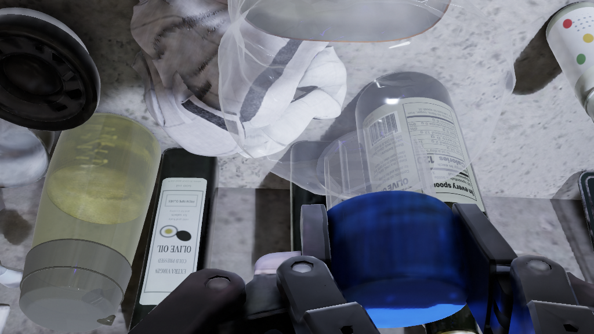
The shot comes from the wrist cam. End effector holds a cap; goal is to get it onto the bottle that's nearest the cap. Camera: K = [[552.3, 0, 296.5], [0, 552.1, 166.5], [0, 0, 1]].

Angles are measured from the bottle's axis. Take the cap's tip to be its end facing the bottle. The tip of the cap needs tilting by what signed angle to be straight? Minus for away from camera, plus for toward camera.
-7°
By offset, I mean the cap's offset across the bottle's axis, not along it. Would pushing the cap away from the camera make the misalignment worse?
No
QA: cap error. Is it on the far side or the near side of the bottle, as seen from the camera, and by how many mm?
Near side, 5.4 mm
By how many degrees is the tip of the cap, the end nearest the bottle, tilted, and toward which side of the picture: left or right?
2° to the right
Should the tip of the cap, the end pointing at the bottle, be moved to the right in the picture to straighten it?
No
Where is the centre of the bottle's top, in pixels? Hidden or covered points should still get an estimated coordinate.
(381, 214)
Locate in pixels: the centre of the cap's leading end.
(384, 223)
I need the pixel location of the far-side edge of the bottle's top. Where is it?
(386, 244)
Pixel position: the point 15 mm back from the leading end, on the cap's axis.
(389, 268)
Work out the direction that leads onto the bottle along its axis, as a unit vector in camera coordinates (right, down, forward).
[-0.02, -0.76, 0.65]
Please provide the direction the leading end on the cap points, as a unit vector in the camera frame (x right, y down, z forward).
[-0.01, -0.83, 0.56]
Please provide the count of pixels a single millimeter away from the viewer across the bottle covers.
1.8
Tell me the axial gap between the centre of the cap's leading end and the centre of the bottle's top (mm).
7.4
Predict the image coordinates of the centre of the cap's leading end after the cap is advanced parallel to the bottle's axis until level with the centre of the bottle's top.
(381, 205)
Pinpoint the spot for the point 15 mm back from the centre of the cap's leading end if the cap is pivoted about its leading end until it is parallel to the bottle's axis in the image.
(390, 266)
